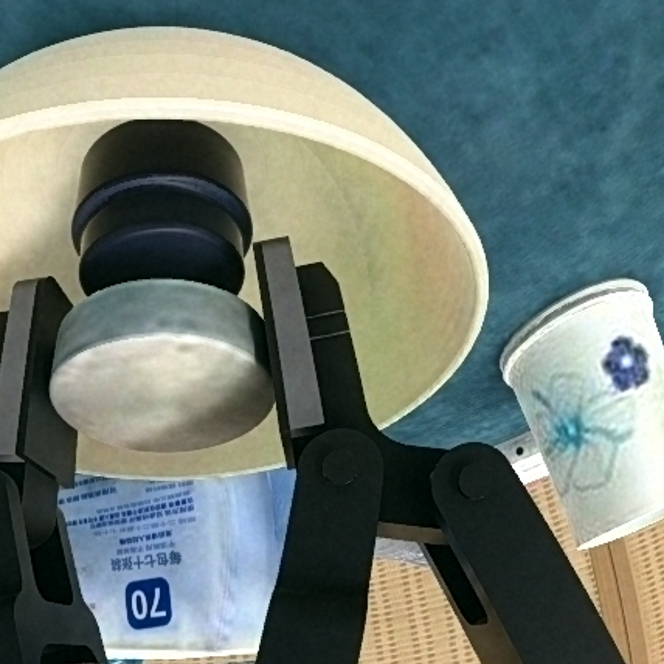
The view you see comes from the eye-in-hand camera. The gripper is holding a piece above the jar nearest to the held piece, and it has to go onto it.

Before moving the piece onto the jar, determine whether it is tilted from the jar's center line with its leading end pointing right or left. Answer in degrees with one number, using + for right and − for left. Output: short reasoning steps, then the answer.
Leading end at (163, 348)
10 mm back along its center line: (162, 393)
If it were straight, that would be at (163, 395)
The difference has a component of 0.6 px left
At about 5.62 px/mm, that's 0.6 / 5.62 = 0.1 mm
Its back end leans asin(0.1 / 10) = 1° that way, so its leading end points right
So: 1
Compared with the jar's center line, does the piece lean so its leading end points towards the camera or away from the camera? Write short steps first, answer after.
If it were straight, the piece would be seen about 59° from end-on
It's seen about 54° from end-on
Its back end leans 59 - 54 = 5° towards the camera, so its leading end points away from the camera
So: Away
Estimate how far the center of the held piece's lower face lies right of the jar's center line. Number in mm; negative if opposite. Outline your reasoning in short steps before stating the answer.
Leading end at (163, 348), jar at (161, 285)
Gap along the axis ≈ 15.3 mm
Pushed straight on, it lands at (164, 284)
Its miss has a component of 2.6 px right
Scale that way ≈ 4.9 px/mm
Offset = 2.6 / 4.9 = 0.5 mm
So: 0.5
